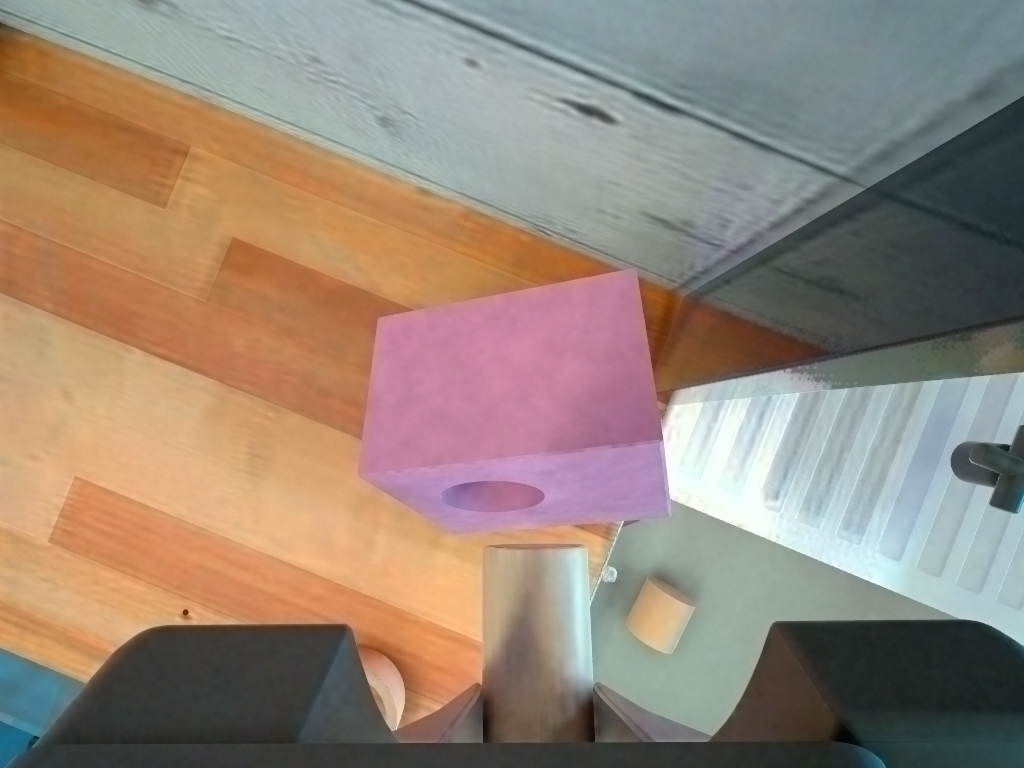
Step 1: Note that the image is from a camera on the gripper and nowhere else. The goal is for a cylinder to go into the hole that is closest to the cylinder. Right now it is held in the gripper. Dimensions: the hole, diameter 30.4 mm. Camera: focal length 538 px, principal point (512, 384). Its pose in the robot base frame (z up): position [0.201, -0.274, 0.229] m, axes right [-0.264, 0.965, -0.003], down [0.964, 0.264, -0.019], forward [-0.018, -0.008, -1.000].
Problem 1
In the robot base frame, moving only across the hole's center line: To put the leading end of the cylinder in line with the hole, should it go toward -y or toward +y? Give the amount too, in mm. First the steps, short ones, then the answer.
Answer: Move to the right ≈ -11.8 mm, along [-0.28, 0.96, 0.00]
Move further from the camera ≈ 1.0 mm, along [0.45, 0.13, -0.89]
y: -11.8 × 0.96 + 1.0 × 0.13 = -11.2 mm
Final answer: -y, 11.2 mm
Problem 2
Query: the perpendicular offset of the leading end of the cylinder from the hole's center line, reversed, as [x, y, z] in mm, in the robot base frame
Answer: [3.7, -11.2, -0.8]
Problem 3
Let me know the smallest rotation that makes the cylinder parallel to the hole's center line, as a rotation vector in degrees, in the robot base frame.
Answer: [4, -14, 0]
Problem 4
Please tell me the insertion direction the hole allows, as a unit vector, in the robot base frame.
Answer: [-0.85, -0.25, -0.47]
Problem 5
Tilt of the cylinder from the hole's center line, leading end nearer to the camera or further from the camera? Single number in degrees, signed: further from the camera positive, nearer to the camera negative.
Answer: -14
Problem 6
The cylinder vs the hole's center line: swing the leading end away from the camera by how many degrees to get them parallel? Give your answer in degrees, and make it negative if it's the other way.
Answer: 14
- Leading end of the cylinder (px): (534, 545)
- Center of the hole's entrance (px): (492, 497)
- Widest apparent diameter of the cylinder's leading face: 105 px
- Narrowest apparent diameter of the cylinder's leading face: 4 px
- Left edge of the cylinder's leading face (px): (482, 545)
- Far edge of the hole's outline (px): (494, 512)
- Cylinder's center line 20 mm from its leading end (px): (536, 623)
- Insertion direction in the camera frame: [-0.01, -0.88, 0.48]
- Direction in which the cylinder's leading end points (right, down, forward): [-0.01, -0.97, 0.25]
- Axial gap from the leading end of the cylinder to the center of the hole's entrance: 13.9 mm
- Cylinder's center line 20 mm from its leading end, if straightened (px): (537, 624)
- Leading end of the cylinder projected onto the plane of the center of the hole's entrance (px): (533, 496)
